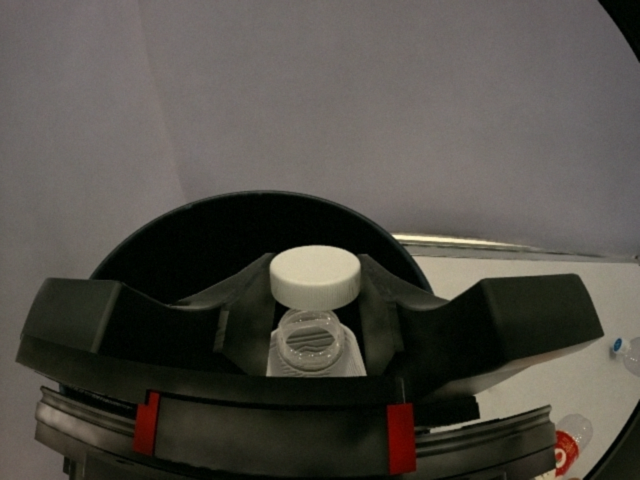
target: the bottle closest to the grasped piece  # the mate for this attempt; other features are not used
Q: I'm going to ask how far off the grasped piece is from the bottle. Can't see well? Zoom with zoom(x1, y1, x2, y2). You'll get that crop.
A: zoom(250, 220, 420, 390)
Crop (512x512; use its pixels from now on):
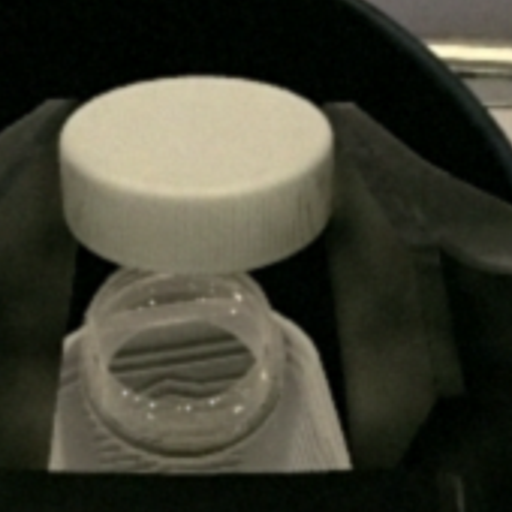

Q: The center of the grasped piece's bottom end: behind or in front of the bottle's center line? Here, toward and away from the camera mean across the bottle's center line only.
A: In front

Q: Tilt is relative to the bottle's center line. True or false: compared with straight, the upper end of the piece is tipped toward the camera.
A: False

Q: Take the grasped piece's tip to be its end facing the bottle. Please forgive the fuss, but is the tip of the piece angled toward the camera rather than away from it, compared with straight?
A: Yes
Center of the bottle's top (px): [179, 325]
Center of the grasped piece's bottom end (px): [197, 201]
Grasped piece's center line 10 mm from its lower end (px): [196, 141]
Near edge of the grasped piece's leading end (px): [203, 277]
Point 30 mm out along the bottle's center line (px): [173, 231]
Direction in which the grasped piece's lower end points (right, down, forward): [0.01, 0.93, 0.36]
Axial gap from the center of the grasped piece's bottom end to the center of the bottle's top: 0.040 m
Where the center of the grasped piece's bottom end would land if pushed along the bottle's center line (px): [200, 332]
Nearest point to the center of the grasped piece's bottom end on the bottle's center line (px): [170, 192]
